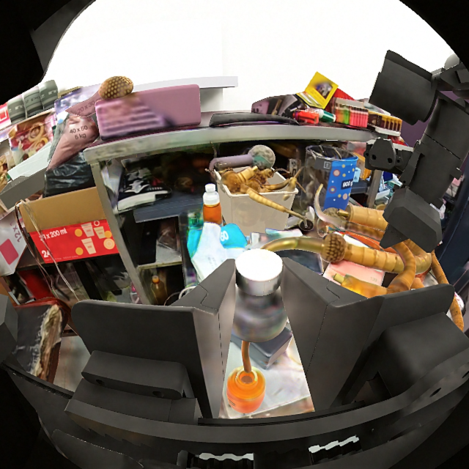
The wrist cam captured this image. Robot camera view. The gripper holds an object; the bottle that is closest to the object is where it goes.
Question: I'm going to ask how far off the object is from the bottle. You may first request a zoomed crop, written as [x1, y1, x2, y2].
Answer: [190, 320, 290, 420]
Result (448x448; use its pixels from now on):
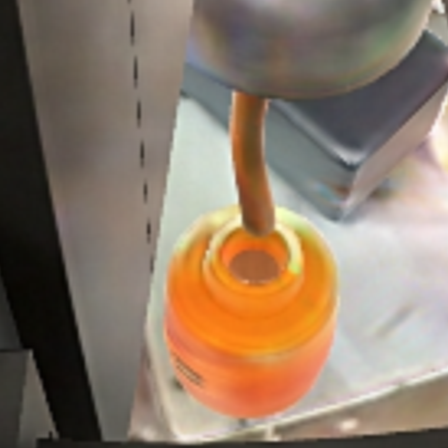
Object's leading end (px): [258, 223]
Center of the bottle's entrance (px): [255, 252]
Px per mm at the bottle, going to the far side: 4.1
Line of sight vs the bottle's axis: 18.7 degrees
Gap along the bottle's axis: 25.8 mm
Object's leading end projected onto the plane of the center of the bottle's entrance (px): [255, 262]
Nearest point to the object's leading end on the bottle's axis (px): [258, 213]
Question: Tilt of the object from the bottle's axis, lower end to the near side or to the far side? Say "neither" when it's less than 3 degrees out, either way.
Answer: neither
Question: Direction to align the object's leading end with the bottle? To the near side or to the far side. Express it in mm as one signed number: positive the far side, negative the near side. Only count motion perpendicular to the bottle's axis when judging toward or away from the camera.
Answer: 2.2
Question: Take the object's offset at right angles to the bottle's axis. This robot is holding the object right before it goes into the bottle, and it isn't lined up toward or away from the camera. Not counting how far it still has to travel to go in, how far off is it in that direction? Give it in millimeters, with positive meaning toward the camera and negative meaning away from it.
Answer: +2.2 mm
